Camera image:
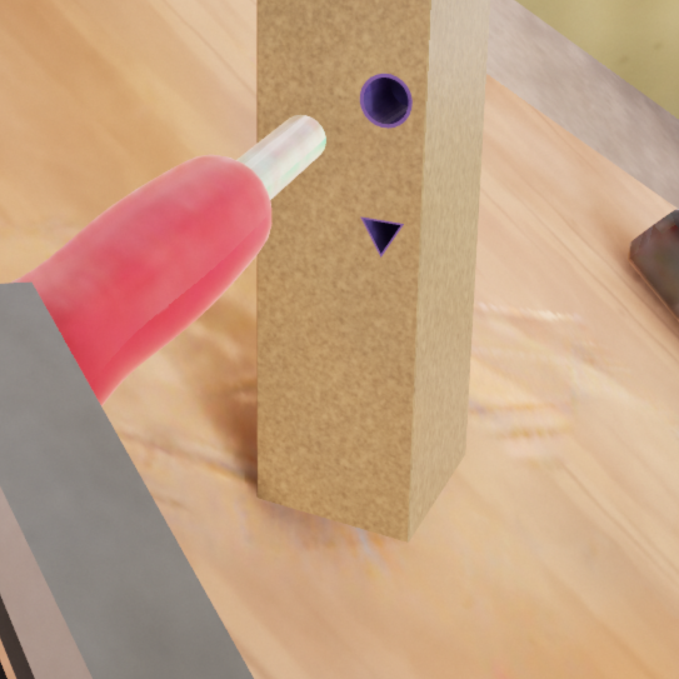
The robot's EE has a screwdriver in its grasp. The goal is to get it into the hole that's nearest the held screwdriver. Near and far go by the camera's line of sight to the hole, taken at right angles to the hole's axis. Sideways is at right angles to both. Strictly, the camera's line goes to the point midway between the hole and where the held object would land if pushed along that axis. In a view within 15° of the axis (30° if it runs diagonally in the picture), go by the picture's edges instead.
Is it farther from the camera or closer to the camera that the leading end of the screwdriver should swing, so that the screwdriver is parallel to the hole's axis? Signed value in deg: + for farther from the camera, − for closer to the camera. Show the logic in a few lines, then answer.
Leading end at (303, 137)
50 mm back along its center line: (164, 251)
If it were straight, that would be at (142, 234)
The difference has a component of 9.3 px closer to the camera
At about 6.25 px/mm, that's 9.3 / 6.25 = 1.5 mm
Its rear end leans asin(1.5 / 50) = 2° that way, so its leading end points farther from the camera
Answer: -2
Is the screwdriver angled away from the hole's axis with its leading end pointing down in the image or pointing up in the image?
up
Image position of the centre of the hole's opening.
(385, 100)
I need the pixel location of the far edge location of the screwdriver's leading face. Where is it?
(285, 148)
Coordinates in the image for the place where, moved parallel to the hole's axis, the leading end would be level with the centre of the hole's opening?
(380, 90)
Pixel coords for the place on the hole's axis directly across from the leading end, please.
(309, 148)
